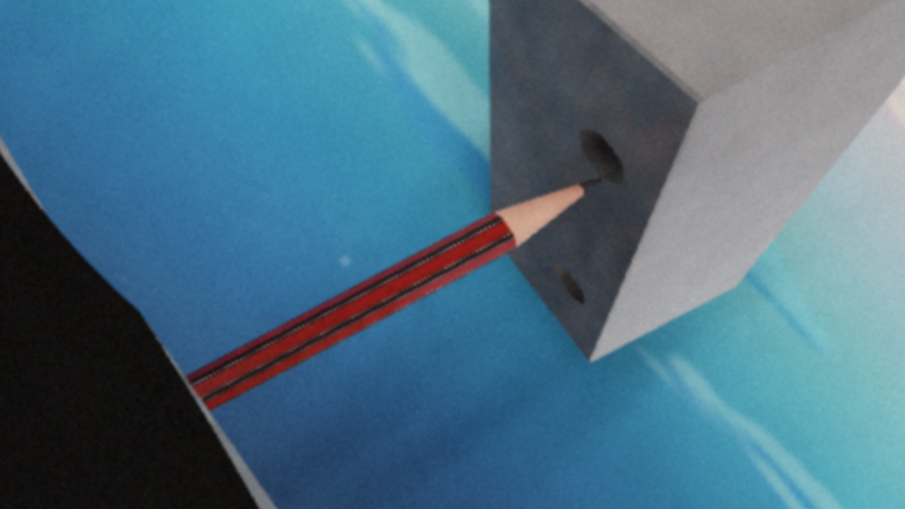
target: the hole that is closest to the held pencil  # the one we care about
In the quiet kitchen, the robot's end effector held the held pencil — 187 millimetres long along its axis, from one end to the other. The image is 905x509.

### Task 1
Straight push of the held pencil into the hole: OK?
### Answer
Not yet. Shift the held pencil 3.2 mm toward the top of the picture and 2.4 mm toward the viewer. Then push it straight in.
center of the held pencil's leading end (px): x=601, y=178
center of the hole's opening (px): x=601, y=156
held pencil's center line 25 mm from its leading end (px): x=473, y=246
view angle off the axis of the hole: 67 degrees
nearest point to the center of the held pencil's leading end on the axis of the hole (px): x=595, y=159
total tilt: 1 degree
